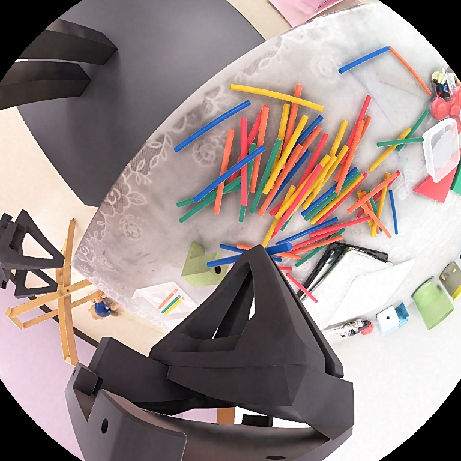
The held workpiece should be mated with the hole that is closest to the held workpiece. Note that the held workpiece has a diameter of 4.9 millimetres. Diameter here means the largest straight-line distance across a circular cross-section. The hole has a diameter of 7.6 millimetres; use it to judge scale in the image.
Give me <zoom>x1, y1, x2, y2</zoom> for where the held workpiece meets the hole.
<zoom>160, 210, 260, 310</zoom>
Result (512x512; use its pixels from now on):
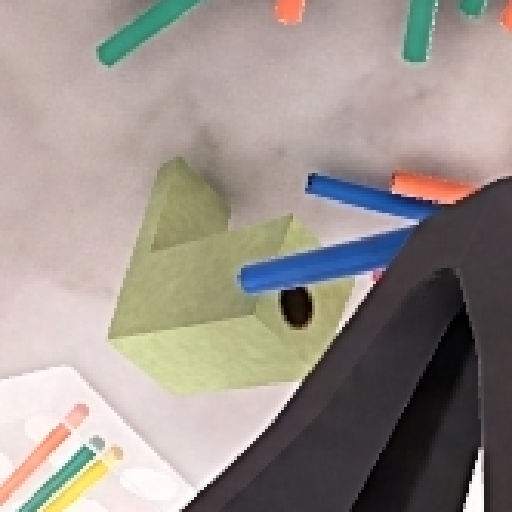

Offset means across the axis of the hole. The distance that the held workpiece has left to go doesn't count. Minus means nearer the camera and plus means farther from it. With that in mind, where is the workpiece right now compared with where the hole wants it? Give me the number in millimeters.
-10 mm

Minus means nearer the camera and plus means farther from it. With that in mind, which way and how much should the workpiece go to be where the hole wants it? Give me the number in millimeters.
+10 mm

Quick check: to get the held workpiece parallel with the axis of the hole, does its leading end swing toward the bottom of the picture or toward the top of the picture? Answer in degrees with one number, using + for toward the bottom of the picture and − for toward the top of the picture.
1

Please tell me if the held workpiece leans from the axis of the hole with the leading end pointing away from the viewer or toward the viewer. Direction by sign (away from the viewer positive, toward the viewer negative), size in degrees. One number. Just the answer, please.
12

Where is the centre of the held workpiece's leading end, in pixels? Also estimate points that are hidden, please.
(249, 279)

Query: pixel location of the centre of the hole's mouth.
(296, 304)

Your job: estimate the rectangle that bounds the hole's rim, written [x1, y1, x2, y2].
[280, 282, 311, 326]

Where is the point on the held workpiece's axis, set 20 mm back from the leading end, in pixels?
(329, 263)

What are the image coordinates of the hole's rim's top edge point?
(291, 281)

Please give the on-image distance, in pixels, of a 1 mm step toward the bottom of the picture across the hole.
6.1

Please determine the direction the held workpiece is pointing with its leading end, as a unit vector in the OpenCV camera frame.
[-0.64, 0.26, 0.72]

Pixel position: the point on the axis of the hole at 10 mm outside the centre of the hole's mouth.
(343, 294)

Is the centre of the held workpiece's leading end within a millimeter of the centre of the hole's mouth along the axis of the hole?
Yes

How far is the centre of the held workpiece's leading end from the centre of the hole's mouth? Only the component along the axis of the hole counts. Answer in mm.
0 mm

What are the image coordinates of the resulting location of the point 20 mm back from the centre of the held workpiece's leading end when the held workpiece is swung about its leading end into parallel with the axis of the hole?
(348, 257)

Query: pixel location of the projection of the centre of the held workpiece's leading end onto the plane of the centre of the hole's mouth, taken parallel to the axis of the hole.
(247, 280)

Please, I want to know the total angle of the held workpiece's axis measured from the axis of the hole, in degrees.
12°
